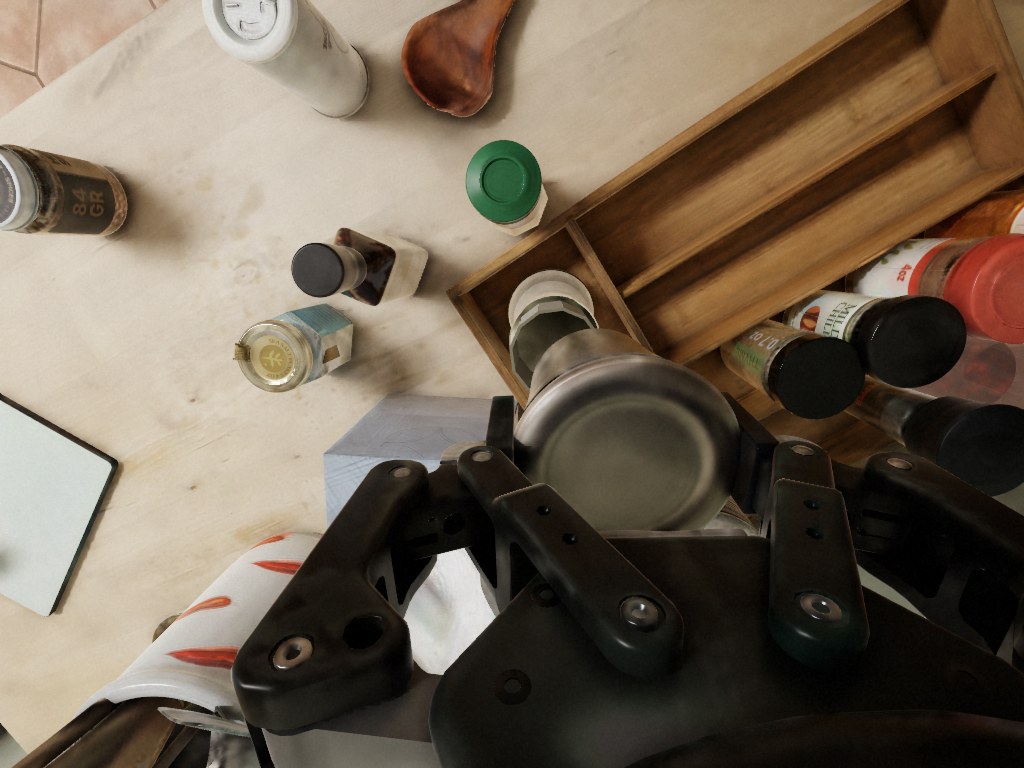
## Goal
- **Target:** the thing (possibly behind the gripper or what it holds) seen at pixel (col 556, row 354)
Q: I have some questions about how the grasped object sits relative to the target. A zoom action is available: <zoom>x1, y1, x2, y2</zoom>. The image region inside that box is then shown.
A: <zoom>440, 280, 700, 540</zoom>
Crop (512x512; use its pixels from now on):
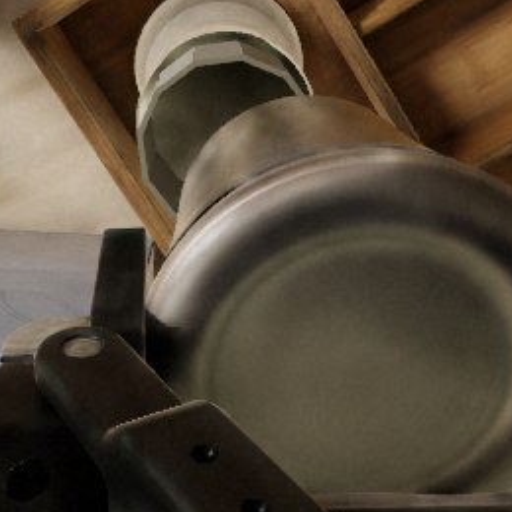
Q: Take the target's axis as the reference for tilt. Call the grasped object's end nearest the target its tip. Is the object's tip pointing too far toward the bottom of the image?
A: No
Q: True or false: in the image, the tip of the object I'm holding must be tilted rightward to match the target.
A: True
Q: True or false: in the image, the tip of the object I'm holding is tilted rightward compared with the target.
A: False
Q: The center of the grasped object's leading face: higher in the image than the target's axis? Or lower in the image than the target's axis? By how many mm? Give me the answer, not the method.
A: Lower, 6 mm
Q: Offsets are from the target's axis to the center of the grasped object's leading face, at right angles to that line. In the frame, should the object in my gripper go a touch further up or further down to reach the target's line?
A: up
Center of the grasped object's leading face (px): (301, 212)
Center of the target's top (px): (228, 147)
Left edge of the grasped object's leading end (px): (178, 212)
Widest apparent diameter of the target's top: 184 px
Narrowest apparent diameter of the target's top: 178 px
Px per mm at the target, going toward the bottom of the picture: 4.2
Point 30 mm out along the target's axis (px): (232, 176)
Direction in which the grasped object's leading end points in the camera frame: [0.00, -0.37, 0.93]
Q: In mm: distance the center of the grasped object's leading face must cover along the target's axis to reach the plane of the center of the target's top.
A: Can't tell exactly when looking along the axis: about 28 to 52 mm. A side view would settle it.
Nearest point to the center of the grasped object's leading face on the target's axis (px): (232, 182)
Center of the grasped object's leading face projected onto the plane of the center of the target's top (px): (287, 173)
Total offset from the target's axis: 15 mm
